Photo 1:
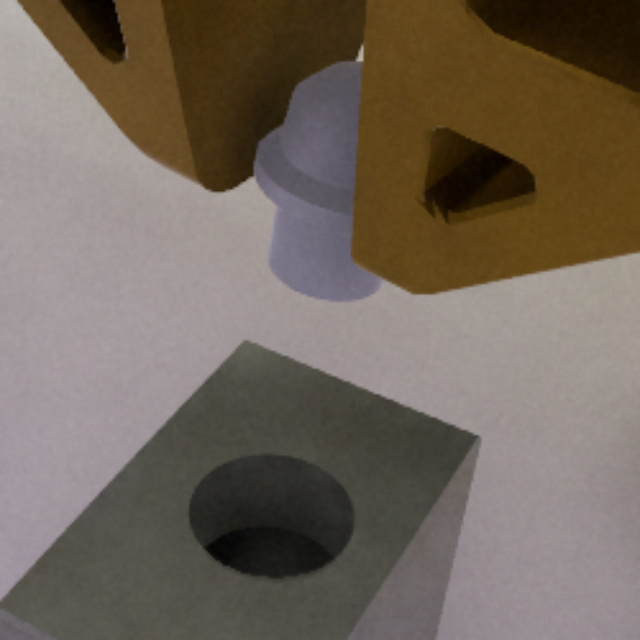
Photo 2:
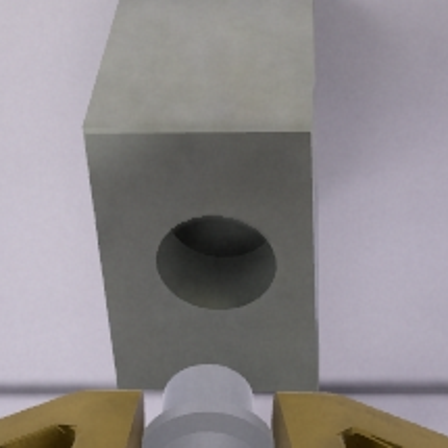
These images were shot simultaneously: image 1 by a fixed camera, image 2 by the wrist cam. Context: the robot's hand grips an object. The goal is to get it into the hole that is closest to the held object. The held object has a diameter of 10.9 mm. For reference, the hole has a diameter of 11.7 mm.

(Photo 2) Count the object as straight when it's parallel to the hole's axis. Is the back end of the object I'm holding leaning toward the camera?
Yes.
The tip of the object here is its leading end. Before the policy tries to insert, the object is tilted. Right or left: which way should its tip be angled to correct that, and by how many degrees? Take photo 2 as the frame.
Right, 4 degrees
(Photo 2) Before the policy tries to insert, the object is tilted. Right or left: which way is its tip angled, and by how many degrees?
Left, 4 degrees
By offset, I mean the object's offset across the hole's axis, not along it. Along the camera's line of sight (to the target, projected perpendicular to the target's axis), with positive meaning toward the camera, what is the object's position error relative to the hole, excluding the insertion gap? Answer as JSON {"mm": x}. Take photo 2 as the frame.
{"mm": 3.0}
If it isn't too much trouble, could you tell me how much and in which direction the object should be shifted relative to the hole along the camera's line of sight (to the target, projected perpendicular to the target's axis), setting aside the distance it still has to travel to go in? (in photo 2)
3.0 mm away from the camera
